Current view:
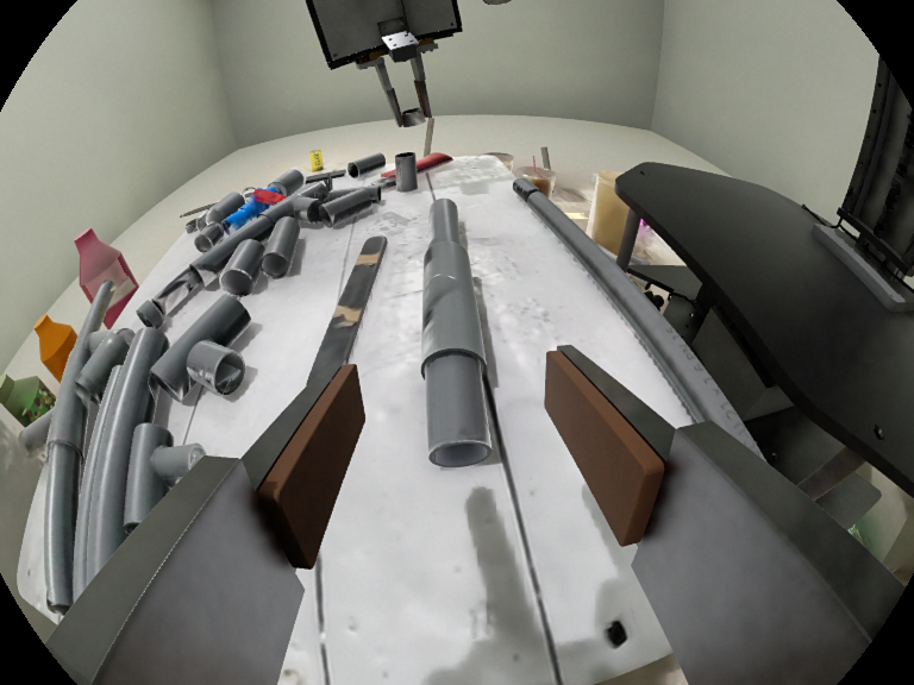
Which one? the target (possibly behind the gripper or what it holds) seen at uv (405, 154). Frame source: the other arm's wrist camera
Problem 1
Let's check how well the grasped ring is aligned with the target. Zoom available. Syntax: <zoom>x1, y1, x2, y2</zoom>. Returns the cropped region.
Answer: <zoom>360, 70, 480, 190</zoom>
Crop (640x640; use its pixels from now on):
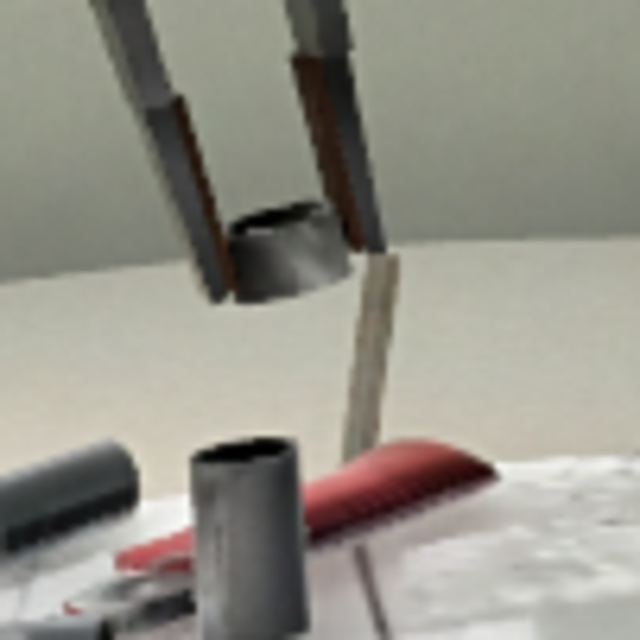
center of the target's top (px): (244, 450)
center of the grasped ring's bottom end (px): (294, 287)
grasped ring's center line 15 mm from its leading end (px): (276, 225)
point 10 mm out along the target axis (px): (240, 408)
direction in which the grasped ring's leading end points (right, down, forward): [0.20, 0.66, 0.72]
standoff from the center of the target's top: 3.67 cm
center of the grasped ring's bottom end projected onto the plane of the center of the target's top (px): (306, 442)
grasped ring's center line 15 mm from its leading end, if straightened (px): (289, 223)
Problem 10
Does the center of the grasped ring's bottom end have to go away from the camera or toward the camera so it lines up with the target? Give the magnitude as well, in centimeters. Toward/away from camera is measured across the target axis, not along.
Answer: Unclear from this view: somewhere between 2.30 cm toward and 0.20 cm away. A closer look or another angle would help.
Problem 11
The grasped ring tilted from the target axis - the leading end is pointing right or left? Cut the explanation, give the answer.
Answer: right
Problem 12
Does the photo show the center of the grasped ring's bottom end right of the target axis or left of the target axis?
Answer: right
